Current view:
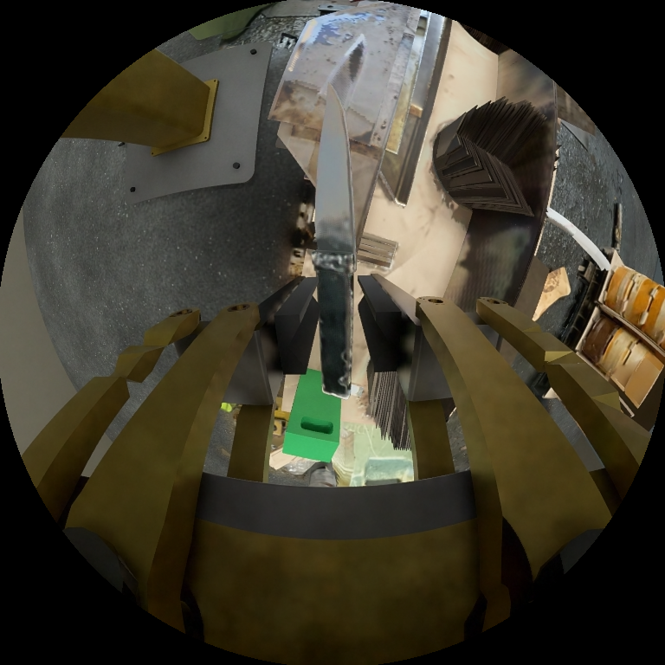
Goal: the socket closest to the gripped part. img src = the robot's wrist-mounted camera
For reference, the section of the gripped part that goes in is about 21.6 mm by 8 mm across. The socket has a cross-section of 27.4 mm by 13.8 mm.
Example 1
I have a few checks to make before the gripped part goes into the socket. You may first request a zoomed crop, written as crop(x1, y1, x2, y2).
crop(260, 310, 450, 500)
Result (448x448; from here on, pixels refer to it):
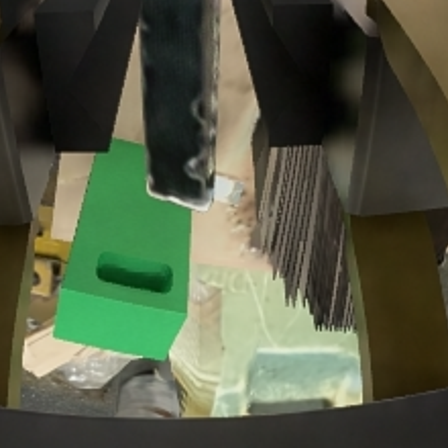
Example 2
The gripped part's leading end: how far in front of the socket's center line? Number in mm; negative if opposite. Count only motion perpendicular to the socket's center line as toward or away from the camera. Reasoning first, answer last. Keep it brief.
Leading end at (180, 200), socket at (135, 272)
Gap along the axis ≈ 36.4 mm
Pushed straight in, it lands at (155, 268)
Its miss has a component of 10.6 px away from the viewer
Scale that way ≈ 2.15 px/mm
Offset = 10.6 / 2.15 = 4.9 mm
Answer: -4.9
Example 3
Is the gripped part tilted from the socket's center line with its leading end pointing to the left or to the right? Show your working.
Leading end at (180, 200)
50 mm back along its center line: (177, 60)
If it were straight, that would be at (227, 68)
The difference has a component of 49.8 px to the left
At about 3.78 px/mm, that's 49.8 / 3.78 = 13.2 mm
Its back end leans asin(13.2 / 50) = 15° that way, so its leading end points to the right
Answer: Right
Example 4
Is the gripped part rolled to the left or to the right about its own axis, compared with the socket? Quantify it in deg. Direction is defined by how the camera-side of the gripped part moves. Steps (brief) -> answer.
Across its leading end, its midline runs from (151, 190) to (211, 209)
Matched to the socket, that would run from (147, 199) to (213, 200)
So it's rolled about 24° to the left
Answer: Left, 24°
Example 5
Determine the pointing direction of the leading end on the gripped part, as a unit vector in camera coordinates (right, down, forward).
[0.02, 0.88, 0.47]
